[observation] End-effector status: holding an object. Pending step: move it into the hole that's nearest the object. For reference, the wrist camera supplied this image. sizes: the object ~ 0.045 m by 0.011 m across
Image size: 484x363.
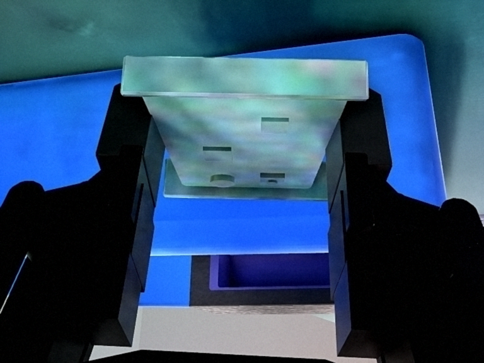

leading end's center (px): (246, 180)
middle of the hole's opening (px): (286, 265)
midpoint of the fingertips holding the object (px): (246, 111)
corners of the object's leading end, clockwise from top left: (165, 159), (329, 162), (329, 201), (163, 197)
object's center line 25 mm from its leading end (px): (246, 150)
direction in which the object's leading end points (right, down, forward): [0.01, 0.27, 0.96]
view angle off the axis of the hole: 16 degrees
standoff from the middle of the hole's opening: 40.3 mm
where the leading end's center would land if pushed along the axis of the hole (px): (279, 217)
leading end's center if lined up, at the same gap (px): (253, 239)
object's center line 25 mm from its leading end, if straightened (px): (216, 146)
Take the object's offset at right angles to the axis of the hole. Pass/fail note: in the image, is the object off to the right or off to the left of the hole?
Off to the left
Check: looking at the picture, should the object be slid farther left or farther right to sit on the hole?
Farther right
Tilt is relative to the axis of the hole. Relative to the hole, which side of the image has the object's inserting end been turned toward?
Left
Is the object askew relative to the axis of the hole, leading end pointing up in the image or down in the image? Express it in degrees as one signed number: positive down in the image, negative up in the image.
-4
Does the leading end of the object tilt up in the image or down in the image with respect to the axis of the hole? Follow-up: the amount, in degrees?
4 degrees up
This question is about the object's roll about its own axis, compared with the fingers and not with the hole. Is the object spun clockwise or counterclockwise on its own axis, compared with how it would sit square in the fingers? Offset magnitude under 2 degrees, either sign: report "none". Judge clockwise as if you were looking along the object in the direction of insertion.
none
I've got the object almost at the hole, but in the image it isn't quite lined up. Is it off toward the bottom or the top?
top
